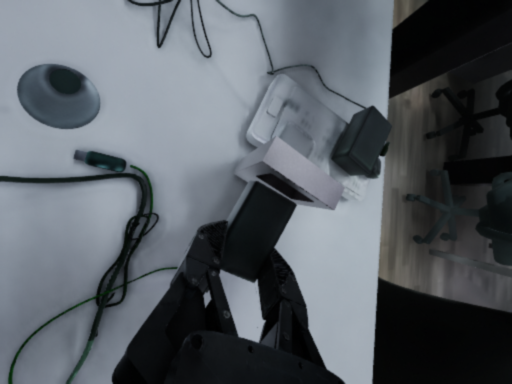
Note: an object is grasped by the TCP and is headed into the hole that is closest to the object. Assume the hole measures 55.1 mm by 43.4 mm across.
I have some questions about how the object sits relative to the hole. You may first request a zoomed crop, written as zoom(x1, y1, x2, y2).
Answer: zoom(200, 110, 370, 280)
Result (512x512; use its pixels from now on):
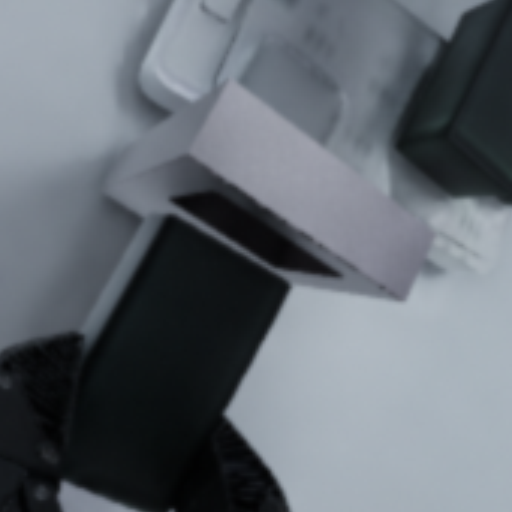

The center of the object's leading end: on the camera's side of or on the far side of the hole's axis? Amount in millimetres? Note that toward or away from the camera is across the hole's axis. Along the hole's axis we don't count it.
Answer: Can't tell exactly from this view: somewhere between 1.0 mm to the far side and 19.0 mm to the far side. A closer look or another angle would help.

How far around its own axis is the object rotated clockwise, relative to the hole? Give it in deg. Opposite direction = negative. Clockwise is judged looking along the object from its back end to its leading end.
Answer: -6

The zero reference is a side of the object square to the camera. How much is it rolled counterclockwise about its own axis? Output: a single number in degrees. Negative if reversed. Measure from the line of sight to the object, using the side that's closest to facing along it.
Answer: -16

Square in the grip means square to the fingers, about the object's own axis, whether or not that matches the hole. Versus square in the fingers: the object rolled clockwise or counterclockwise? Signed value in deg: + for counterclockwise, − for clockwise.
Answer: 1

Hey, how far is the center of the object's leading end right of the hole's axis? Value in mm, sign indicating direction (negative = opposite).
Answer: -9.2

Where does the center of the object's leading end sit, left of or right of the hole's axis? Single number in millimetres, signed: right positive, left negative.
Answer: -9.2

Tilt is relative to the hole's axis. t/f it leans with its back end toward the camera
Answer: false

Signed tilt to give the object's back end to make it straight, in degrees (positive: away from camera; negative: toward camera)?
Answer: -6°
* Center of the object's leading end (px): (217, 243)
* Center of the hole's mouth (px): (251, 236)
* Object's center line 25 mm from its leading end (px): (183, 306)
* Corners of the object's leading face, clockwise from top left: (150, 209), (169, 209), (294, 282), (255, 270)
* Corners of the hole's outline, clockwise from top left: (166, 198), (213, 188), (348, 279), (278, 270)
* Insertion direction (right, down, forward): [0.48, -0.87, 0.14]
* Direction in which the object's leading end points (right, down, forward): [0.49, -0.87, 0.04]
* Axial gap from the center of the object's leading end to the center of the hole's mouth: 7.1 mm
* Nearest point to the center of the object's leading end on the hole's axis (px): (241, 254)
